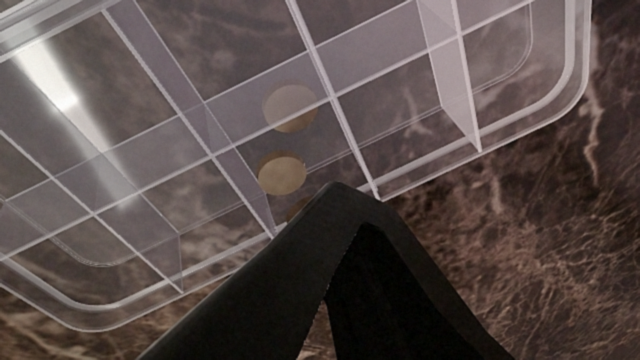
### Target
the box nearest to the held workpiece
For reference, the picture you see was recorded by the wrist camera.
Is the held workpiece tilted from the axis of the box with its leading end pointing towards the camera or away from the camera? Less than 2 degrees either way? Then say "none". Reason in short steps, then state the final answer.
Leading end at (312, 209)
10 mm back along its center line: (325, 246)
If it were straight, that would be at (325, 243)
The difference has a component of 2.5 px away from the camera
At about 3.3 px/mm, that's 2.5 / 3.3 = 0.8 mm
Its back end leans asin(0.8 / 10) = 5° that way, so its leading end points towards the camera
So: Towards

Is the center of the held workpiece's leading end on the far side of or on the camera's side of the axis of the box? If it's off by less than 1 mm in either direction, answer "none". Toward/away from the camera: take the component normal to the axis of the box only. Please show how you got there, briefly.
Leading end at (312, 209), box at (304, 181)
Gap along the axis ≈ 2.5 mm
Pushed straight in, it lands at (309, 201)
Its miss has a component of 20.7 px away from the camera
Scale that way ≈ 3.46 px/mm
Offset = 20.7 / 3.46 = 6.0 mm
So: Far side
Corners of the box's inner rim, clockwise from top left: (215, 157), (333, 99), (377, 200), (281, 246)
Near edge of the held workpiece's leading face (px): (306, 191)
